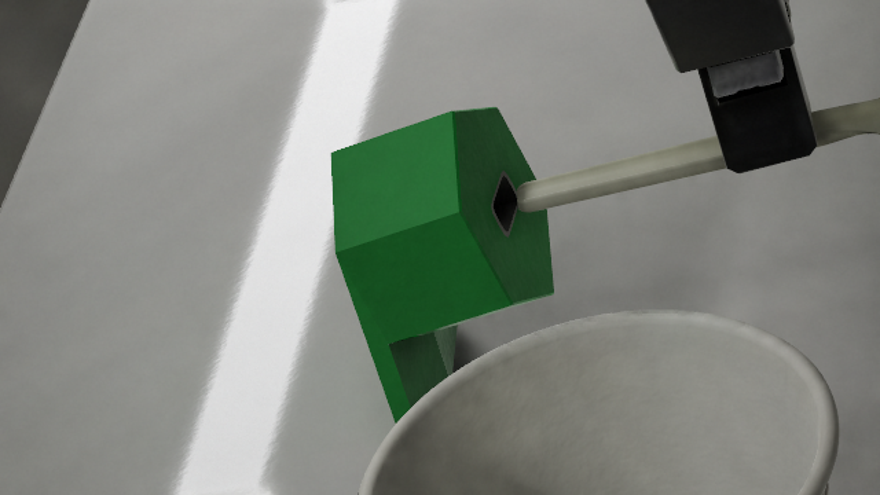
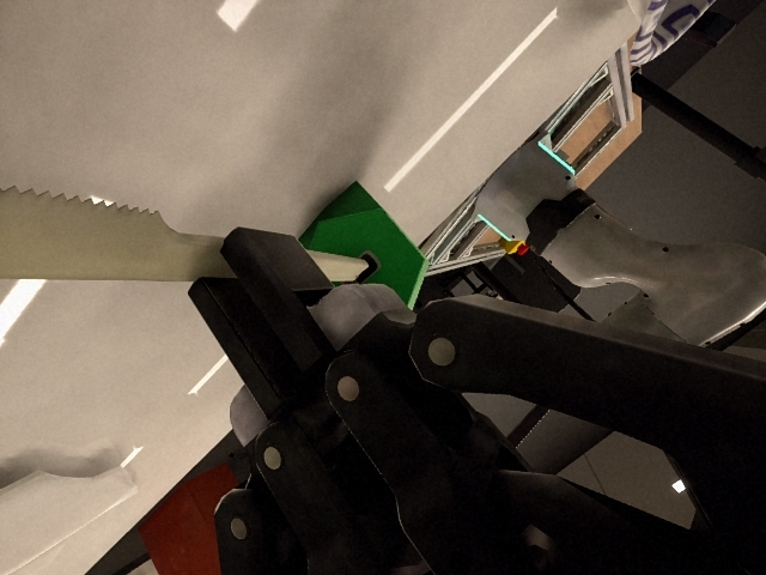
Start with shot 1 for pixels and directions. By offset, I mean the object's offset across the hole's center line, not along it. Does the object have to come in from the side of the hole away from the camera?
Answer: No
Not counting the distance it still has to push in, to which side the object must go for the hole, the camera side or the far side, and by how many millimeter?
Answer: To the far side, 2 mm.
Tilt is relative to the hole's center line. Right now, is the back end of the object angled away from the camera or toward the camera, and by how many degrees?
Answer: Away from the camera, 14 degrees
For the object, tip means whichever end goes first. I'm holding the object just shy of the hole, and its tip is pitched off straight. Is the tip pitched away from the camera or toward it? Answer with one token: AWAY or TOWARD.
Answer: TOWARD
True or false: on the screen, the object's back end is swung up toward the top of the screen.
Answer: False
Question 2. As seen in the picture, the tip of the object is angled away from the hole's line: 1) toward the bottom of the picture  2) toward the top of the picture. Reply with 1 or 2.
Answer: 2
